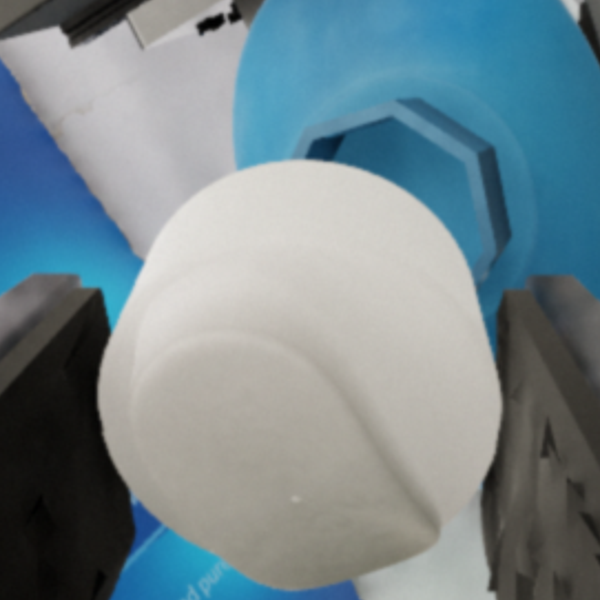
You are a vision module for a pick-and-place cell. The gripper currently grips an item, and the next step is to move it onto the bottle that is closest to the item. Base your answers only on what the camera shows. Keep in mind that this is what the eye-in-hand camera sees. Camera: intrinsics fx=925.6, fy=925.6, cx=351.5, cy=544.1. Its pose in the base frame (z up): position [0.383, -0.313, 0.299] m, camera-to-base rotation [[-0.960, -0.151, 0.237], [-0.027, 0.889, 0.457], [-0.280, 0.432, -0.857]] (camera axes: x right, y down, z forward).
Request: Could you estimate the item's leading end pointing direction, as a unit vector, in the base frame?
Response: [0.27, -0.26, -0.93]

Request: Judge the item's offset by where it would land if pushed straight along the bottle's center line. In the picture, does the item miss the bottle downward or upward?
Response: It misses downward in the picture.

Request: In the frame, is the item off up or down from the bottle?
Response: down

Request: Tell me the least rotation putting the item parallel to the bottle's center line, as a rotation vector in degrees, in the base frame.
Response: [15, 16, 0]

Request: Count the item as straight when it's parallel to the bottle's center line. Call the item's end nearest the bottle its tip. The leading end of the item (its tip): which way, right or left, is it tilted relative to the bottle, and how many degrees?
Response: Left, 15°

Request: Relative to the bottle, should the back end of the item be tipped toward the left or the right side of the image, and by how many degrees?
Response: Toward the left side, 15 degrees

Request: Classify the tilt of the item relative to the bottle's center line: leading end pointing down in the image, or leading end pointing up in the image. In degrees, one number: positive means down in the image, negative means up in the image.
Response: -15

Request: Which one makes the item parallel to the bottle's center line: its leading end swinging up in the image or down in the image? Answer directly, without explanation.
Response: Down

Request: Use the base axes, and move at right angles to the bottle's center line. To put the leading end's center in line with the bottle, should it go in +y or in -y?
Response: -y
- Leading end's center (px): (308, 332)
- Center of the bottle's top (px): (377, 233)
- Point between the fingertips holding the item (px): (305, 420)
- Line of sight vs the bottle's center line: 17°
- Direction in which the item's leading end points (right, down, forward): [0.01, -0.67, 0.74]
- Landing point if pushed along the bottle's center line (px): (371, 286)
